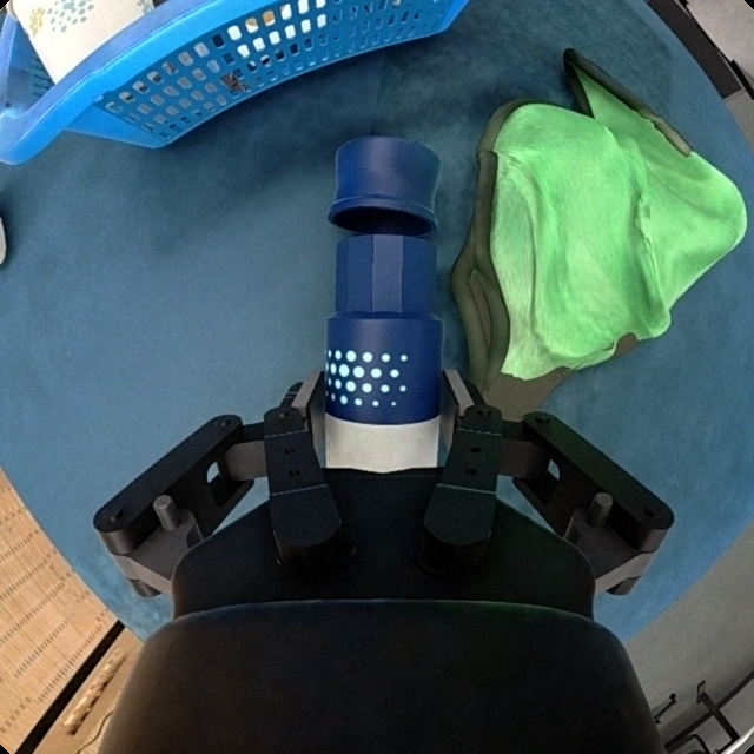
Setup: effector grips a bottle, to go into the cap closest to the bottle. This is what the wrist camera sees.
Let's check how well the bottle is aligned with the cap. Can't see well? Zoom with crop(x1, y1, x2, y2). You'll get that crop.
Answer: crop(210, 140, 570, 500)
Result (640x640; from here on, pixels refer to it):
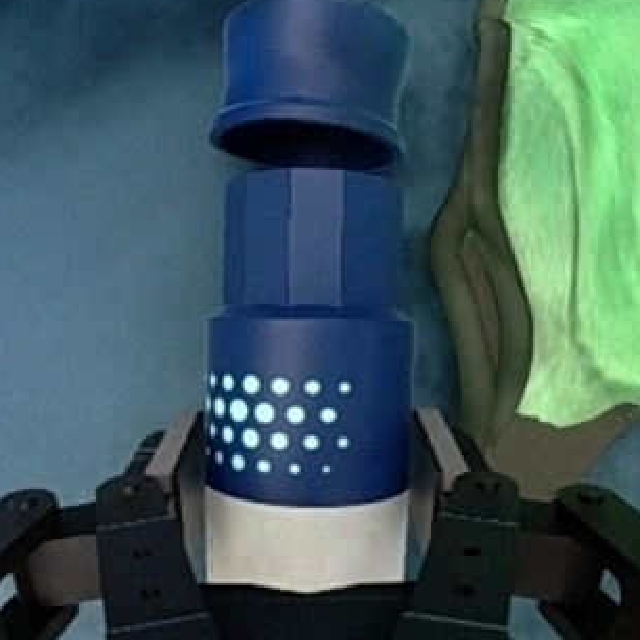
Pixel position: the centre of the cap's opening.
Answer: x=306, y=149
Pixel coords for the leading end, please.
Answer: x=313, y=188
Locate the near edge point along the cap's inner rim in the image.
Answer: x=307, y=122
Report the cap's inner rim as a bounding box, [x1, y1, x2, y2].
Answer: [218, 122, 394, 171]
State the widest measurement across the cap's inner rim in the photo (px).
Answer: 177
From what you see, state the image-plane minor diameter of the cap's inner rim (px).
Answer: 47
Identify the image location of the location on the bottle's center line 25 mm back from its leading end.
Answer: x=311, y=293
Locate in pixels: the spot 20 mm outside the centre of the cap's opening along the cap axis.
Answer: x=298, y=228
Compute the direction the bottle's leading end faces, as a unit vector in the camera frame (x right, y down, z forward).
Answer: [0.02, -0.99, -0.15]
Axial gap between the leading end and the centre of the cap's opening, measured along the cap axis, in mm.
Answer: 10.8 mm
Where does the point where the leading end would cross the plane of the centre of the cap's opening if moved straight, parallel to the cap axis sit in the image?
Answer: x=317, y=145
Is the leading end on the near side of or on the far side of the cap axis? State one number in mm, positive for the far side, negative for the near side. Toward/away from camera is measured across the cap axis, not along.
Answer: -5.3
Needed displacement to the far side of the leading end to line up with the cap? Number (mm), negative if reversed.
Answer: 5.3
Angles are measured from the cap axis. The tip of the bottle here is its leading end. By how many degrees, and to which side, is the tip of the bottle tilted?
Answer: 4.3° to the left
